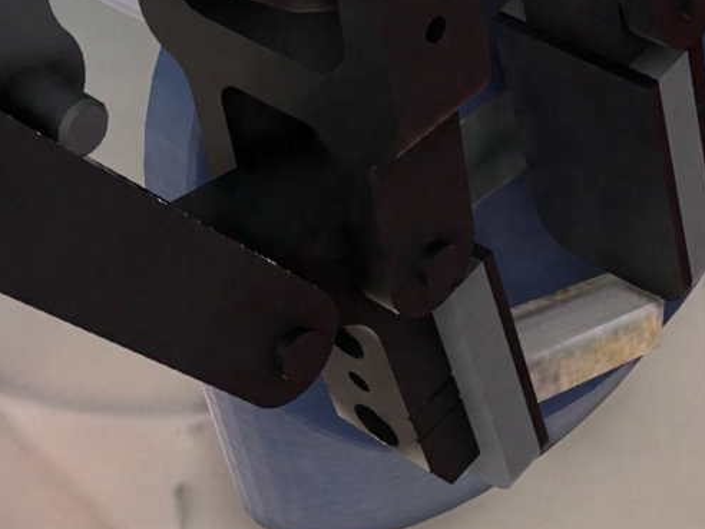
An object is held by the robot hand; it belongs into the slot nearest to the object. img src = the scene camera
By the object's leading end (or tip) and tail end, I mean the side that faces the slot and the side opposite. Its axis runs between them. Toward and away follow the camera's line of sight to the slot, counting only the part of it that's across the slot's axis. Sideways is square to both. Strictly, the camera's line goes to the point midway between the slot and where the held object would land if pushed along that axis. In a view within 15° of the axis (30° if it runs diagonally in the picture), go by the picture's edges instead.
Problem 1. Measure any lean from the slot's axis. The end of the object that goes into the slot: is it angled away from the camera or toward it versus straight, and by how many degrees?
Toward the camera, 9.3°
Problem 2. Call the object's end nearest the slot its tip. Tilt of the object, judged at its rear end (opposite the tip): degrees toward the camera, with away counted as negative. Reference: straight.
-9.3°
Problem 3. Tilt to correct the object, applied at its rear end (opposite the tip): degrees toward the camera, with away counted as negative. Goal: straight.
9.3°
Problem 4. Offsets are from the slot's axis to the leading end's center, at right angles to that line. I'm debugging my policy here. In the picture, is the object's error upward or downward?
Downward
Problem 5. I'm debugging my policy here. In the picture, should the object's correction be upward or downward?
Upward
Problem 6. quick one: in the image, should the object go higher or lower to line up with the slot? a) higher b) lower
a
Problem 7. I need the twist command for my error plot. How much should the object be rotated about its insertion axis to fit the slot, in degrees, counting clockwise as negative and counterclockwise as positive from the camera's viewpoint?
25.6°
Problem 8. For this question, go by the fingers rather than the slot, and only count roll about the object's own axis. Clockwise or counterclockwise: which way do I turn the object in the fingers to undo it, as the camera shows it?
counterclockwise
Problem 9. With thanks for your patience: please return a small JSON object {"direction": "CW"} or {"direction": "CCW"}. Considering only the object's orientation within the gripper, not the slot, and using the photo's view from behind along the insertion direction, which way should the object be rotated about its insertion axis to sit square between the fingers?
{"direction": "CCW"}
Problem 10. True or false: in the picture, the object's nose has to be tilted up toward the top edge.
True
